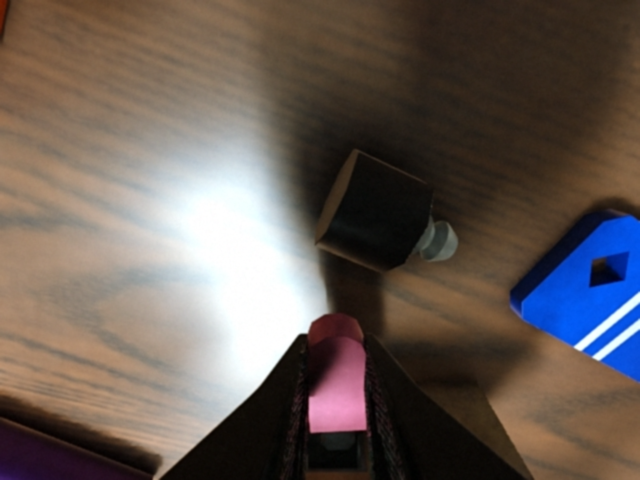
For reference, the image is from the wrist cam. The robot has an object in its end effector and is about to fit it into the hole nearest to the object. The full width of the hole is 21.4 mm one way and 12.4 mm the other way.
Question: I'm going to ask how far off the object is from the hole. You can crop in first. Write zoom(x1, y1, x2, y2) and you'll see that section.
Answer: zoom(190, 220, 440, 470)
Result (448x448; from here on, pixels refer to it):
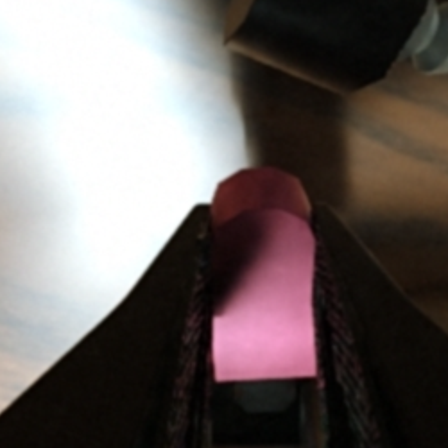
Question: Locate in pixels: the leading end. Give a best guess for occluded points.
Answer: (265, 400)
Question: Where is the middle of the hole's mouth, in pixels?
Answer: (255, 412)
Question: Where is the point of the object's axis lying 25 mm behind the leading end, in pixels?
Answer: (263, 322)
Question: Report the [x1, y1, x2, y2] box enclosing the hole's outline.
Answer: [204, 383, 307, 445]
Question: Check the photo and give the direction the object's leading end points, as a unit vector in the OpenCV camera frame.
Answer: [0.04, 0.92, 0.40]
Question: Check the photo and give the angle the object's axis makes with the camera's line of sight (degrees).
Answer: 31
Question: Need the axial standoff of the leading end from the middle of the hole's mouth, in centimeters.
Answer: 0.10
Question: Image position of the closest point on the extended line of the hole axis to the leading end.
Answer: (255, 409)
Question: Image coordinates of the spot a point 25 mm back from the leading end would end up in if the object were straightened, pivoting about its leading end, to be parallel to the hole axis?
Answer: (264, 321)
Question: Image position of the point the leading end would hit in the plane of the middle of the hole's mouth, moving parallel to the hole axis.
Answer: (265, 403)
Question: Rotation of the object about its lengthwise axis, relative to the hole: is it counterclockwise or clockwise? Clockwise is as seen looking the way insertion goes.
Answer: counterclockwise
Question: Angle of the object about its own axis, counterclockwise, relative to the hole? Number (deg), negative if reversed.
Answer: 2
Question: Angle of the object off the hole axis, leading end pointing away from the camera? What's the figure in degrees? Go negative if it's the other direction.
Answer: 0
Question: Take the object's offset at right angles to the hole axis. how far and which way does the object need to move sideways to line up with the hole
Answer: 2.3 mm left
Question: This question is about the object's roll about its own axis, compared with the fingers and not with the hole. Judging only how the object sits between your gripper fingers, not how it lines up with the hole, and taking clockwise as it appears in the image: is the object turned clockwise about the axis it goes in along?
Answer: No
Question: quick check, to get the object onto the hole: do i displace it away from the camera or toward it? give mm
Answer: toward the camera, 1.9 mm
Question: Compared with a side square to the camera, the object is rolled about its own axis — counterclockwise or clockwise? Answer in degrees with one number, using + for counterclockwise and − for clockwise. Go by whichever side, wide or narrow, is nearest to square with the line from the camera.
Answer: 3
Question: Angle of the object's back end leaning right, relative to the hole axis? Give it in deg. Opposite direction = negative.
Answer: -1
